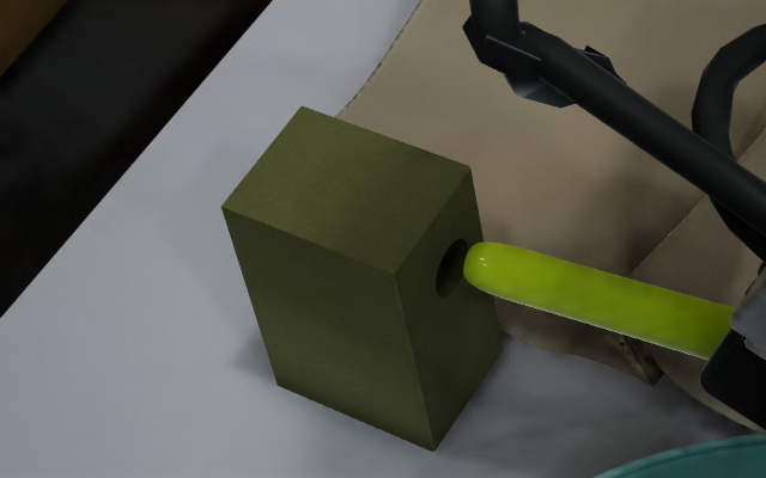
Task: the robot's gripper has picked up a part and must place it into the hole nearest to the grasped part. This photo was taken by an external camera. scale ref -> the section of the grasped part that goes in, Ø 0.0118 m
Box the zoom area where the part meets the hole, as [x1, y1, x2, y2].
[380, 190, 630, 440]
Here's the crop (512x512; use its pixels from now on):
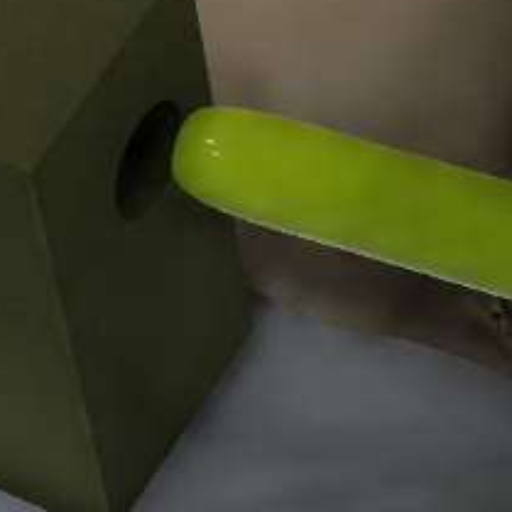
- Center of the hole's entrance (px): (148, 160)
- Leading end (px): (185, 145)
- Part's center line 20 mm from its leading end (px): (355, 194)
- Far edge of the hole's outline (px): (172, 169)
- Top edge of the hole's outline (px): (171, 100)
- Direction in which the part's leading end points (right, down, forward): [-0.88, -0.25, 0.40]
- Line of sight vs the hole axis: 66.3°
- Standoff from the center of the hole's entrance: 5.1 mm
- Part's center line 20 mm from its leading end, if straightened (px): (348, 207)
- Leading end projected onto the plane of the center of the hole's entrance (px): (145, 130)
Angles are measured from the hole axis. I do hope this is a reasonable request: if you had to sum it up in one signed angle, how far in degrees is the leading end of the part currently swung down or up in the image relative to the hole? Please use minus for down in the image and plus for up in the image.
-4.5°
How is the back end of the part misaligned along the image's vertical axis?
Tilted up
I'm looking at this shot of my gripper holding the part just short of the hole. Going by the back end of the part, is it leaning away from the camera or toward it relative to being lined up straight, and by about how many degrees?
Away from the camera, 1.9°
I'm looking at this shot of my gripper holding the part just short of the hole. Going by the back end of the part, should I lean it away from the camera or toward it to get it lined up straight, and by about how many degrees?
Toward the camera, 1.9°
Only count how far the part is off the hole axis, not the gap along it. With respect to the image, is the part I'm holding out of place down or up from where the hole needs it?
up
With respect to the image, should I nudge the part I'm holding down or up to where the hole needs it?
down
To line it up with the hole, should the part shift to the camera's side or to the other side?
the other side
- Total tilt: 4.9°
